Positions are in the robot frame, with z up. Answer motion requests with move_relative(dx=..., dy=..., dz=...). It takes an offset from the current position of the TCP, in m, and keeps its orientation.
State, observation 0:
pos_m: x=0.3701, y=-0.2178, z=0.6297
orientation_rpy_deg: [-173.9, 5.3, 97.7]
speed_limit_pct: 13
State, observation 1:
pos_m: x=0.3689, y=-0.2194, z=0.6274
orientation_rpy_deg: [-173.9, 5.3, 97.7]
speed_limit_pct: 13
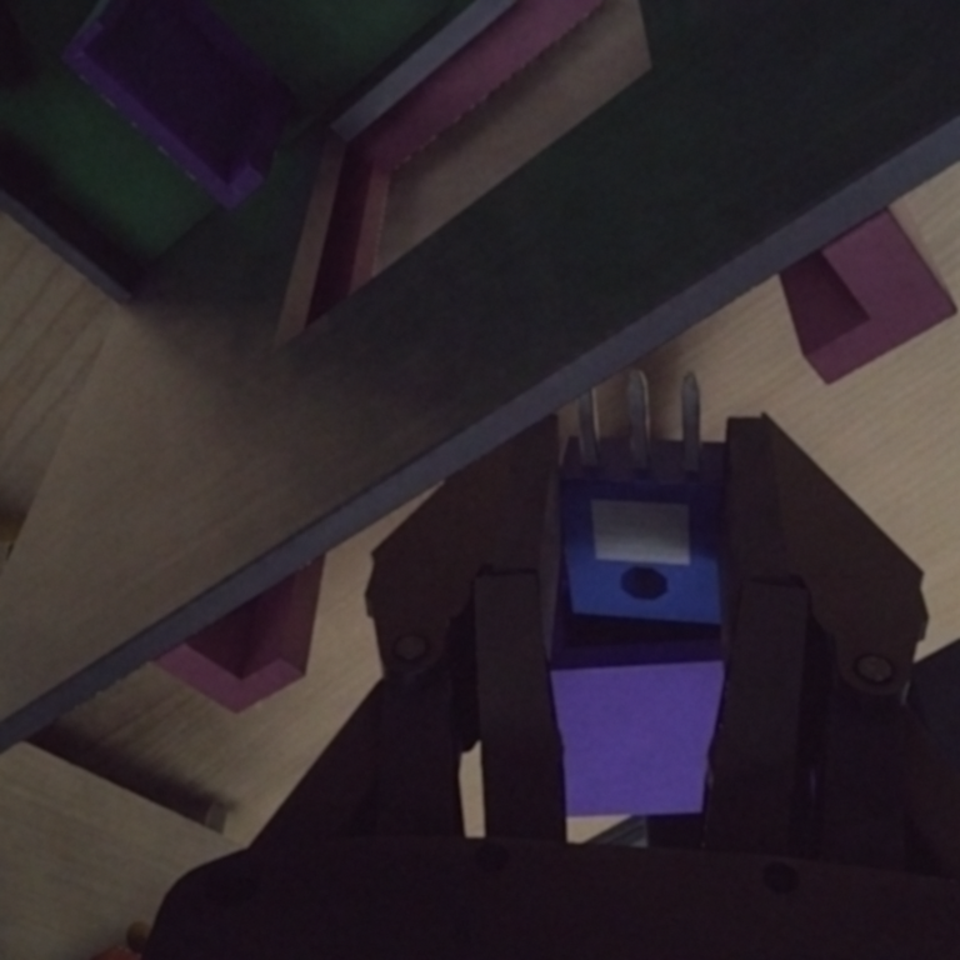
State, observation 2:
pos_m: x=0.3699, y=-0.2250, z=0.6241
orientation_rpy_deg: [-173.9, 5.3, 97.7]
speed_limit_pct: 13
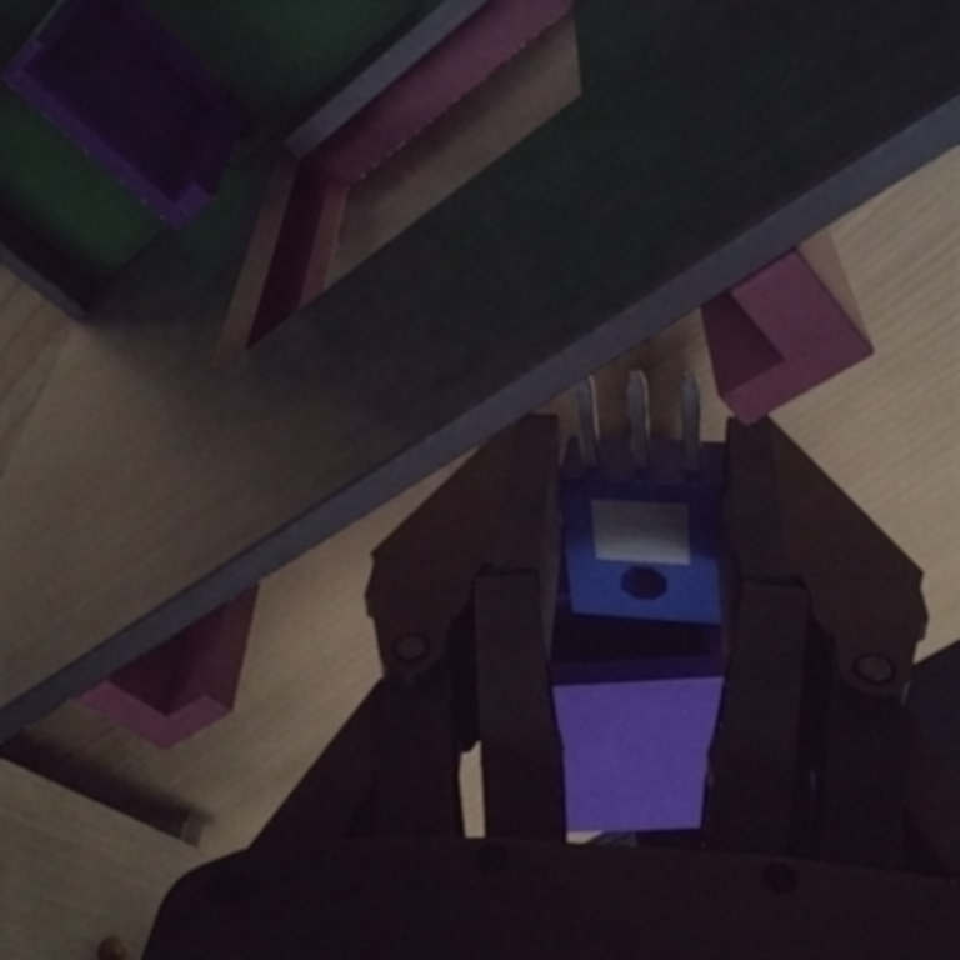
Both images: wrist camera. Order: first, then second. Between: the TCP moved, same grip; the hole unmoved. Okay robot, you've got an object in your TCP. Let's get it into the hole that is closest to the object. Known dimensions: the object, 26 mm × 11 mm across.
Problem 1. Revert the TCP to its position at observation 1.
move_relative(dx=-0.0010, dy=0.0056, dz=0.0033)
